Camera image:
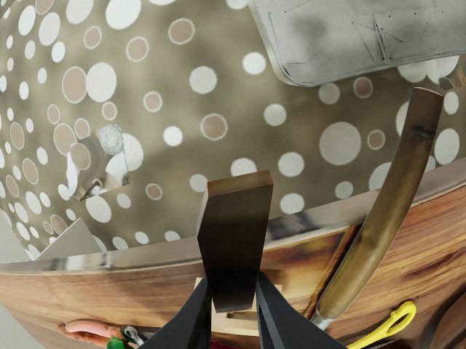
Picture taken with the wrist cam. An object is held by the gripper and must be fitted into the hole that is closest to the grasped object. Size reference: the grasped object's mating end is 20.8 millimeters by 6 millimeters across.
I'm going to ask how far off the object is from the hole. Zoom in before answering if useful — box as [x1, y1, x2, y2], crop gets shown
[160, 199, 310, 349]
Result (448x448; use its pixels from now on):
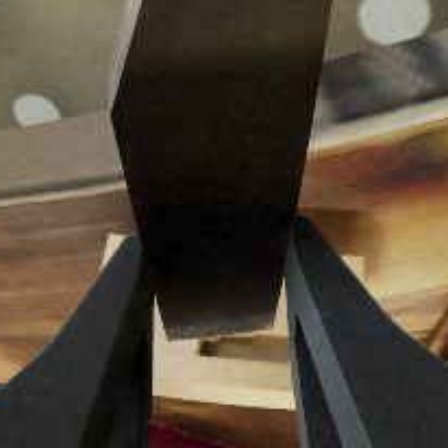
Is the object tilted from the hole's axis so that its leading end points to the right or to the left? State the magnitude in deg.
left, 1°
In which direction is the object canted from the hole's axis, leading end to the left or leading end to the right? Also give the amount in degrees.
left, 1°
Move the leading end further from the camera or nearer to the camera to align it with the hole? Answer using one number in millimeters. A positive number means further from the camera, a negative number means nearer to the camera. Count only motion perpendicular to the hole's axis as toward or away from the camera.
5
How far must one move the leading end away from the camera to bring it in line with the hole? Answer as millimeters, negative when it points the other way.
5
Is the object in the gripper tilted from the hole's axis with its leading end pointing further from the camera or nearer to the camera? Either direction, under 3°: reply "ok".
ok
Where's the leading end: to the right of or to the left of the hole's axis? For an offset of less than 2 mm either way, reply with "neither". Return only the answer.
left
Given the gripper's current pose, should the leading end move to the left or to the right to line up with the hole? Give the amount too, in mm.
right, 5 mm
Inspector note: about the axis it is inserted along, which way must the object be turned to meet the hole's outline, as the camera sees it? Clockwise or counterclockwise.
clockwise
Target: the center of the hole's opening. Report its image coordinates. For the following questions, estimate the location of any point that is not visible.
x=243, y=346
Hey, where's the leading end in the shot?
x=218, y=322
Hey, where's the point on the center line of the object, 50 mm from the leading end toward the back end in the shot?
x=216, y=208
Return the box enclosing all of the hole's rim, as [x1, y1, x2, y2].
[195, 328, 290, 363]
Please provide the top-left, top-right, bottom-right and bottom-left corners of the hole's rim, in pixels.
x=199, y=328, x=290, y=336, x=288, y=363, x=195, y=355
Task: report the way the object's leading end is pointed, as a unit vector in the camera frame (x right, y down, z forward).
[0.01, 0.77, 0.64]
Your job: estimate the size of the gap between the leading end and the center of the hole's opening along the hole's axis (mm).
34 mm
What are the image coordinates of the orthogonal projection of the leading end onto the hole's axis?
x=243, y=297
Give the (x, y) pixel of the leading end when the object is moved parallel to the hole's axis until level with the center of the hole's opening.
x=222, y=367
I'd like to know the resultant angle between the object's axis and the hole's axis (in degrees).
1°
